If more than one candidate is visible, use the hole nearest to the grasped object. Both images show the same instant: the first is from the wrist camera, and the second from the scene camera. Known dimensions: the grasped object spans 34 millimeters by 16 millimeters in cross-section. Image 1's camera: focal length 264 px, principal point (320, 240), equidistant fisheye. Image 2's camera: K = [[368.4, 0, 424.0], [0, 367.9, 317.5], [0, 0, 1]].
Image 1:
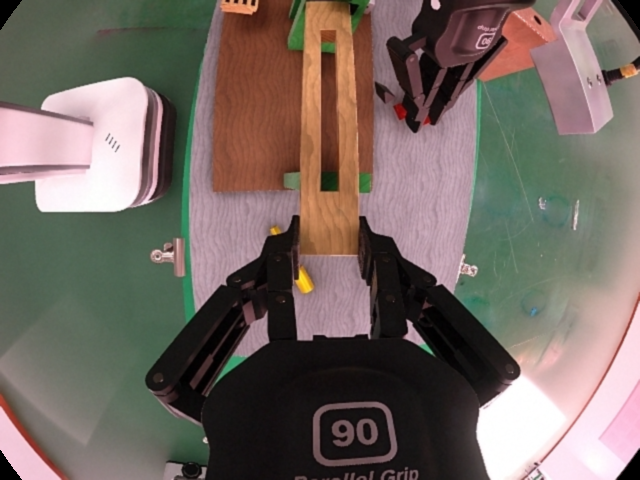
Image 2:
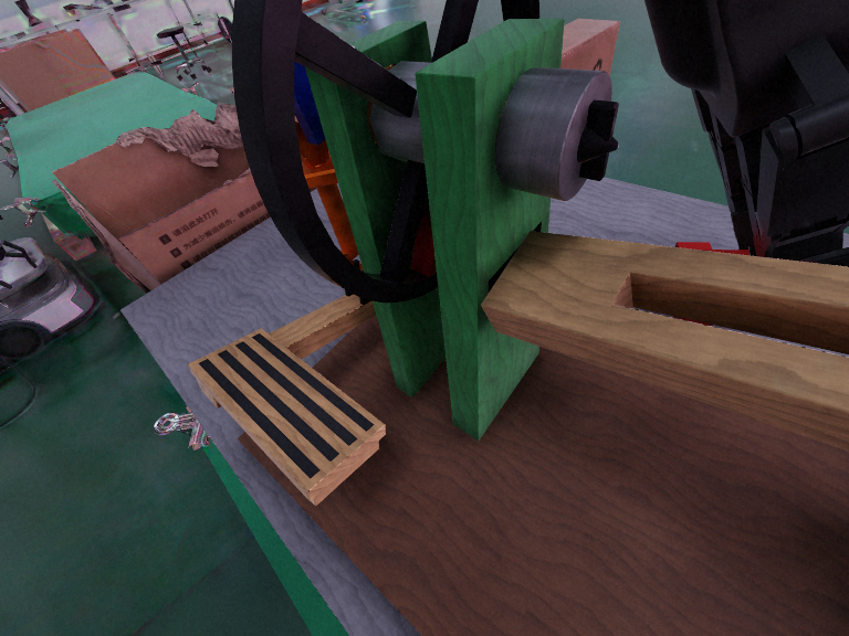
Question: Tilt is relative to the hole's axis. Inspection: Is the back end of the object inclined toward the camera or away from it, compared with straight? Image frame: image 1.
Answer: The back end is inclined 13° toward the camera.

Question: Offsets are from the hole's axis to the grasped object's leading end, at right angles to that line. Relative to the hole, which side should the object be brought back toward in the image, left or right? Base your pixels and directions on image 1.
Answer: Right

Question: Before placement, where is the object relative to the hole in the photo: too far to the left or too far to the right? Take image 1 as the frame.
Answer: It's too far to the left.

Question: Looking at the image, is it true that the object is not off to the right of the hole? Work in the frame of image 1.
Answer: Yes

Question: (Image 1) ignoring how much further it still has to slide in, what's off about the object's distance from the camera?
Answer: it's too close

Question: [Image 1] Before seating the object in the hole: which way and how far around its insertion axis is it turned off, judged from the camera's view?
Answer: counterclockwise 12°

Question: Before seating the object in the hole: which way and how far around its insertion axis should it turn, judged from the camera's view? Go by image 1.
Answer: clockwise 12°

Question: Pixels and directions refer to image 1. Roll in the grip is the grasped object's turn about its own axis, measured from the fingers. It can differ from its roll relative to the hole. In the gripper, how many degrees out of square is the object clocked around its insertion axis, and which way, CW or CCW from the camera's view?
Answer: 2° CCW
